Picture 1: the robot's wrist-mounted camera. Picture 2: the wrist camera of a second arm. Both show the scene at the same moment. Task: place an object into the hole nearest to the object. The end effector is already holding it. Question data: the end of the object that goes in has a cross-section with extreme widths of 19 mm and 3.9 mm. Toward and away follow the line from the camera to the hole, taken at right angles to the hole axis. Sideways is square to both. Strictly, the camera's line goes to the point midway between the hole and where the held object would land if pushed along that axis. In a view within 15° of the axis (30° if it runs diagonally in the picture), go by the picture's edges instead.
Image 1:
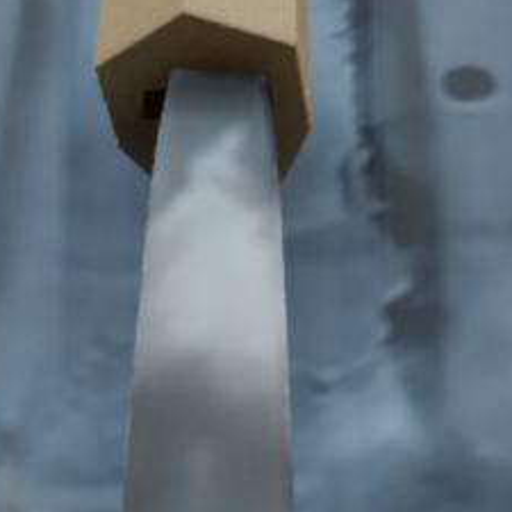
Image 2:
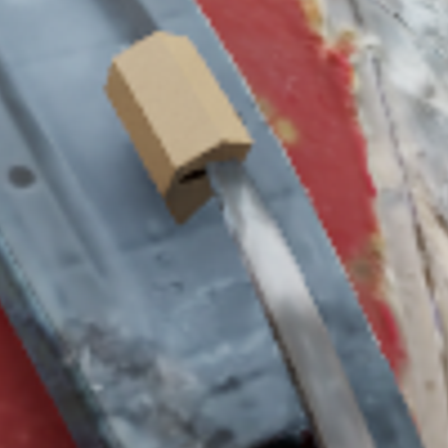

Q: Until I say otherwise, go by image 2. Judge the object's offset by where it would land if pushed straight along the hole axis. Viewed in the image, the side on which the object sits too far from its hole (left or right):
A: Right
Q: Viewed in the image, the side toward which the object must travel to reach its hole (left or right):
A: Left
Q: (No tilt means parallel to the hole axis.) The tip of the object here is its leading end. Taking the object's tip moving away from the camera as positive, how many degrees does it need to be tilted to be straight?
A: 4°
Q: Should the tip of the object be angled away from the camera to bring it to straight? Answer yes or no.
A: yes
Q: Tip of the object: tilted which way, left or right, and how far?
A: 3° to the right
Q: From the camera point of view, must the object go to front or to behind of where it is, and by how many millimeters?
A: To behind, 2.7 mm
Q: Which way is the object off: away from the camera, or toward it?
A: toward
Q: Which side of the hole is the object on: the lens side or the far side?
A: the lens side
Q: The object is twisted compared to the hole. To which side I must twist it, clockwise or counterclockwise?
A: Counterclockwise
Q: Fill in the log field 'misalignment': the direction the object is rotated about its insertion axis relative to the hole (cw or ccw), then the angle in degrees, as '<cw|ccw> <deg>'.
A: cw 16
